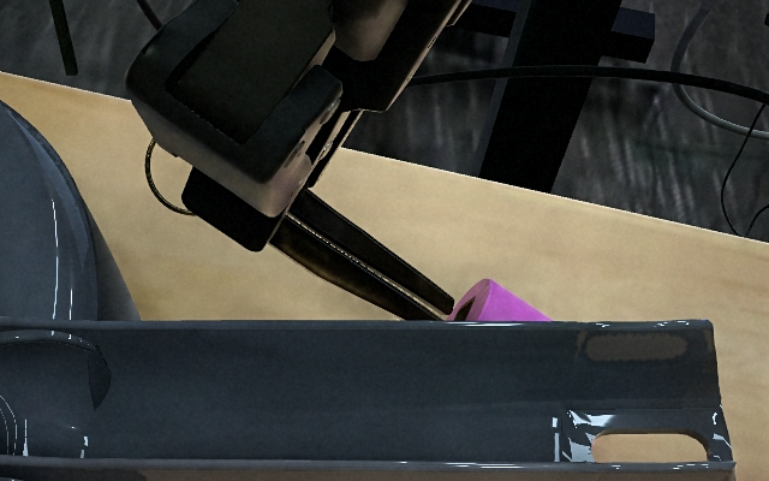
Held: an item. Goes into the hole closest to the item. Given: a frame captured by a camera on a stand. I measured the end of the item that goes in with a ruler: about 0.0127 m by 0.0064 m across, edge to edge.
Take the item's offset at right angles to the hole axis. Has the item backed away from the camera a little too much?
Yes

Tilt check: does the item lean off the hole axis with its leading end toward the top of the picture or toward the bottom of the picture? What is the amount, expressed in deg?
Down, 1 degree

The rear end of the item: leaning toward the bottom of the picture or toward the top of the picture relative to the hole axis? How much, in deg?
Up, 1 degree

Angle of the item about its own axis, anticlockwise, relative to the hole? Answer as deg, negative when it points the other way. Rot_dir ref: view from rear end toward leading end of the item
-22

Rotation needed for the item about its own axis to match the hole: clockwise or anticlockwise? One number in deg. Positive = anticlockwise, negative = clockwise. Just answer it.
22

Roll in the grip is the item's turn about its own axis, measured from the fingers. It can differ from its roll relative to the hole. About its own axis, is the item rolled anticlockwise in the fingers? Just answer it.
No
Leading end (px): (446, 321)
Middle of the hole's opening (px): (455, 328)
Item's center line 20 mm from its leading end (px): (377, 275)
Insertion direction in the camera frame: [0.83, 0.54, 0.15]
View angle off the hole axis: 77 degrees
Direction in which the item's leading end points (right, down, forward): [0.82, 0.55, 0.16]
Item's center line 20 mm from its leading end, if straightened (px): (376, 276)
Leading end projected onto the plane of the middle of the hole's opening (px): (454, 326)
